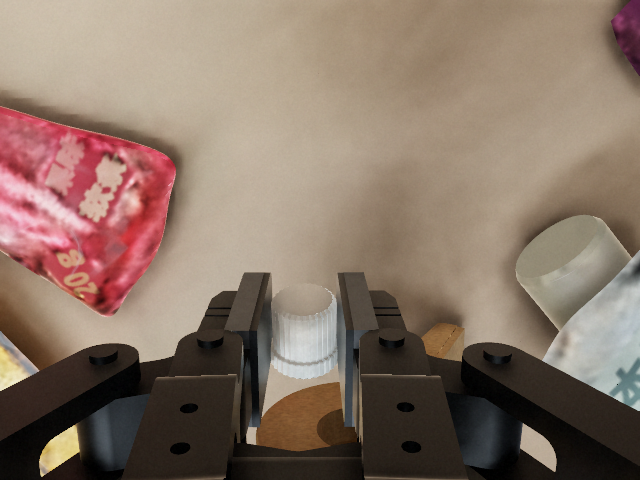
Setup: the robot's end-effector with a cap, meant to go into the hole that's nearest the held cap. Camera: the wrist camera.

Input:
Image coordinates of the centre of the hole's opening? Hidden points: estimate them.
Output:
(356, 428)

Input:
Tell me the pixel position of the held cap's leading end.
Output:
(304, 357)

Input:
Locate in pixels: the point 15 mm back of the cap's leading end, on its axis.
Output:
(304, 309)

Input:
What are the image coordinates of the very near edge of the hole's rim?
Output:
(358, 452)

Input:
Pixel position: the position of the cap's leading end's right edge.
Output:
(340, 357)

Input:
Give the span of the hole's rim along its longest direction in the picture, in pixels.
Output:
81 px

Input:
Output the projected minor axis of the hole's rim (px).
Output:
45 px

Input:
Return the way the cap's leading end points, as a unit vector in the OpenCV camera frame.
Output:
[-0.01, 0.88, 0.48]

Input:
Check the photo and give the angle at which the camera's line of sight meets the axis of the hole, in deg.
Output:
58°

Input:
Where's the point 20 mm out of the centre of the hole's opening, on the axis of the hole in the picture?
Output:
(357, 360)

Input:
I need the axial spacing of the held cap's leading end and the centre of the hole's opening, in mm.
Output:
22.6 mm

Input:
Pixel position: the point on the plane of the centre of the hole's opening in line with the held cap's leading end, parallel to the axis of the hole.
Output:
(305, 435)

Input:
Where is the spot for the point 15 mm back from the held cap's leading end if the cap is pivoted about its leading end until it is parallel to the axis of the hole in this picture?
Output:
(304, 302)

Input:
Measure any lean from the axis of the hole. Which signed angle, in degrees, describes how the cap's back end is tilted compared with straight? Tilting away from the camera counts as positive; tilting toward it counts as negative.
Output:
-14°

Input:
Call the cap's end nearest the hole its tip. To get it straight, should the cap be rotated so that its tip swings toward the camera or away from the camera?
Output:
Toward the camera

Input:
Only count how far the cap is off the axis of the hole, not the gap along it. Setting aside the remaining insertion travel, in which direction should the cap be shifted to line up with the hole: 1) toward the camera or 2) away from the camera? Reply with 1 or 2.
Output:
2

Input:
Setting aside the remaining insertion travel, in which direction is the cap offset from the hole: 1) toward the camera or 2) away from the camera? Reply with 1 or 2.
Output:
1

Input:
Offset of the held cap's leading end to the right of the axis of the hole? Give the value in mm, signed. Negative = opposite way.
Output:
-13.7

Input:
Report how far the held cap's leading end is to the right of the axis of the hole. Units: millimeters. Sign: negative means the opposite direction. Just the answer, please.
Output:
-13.7
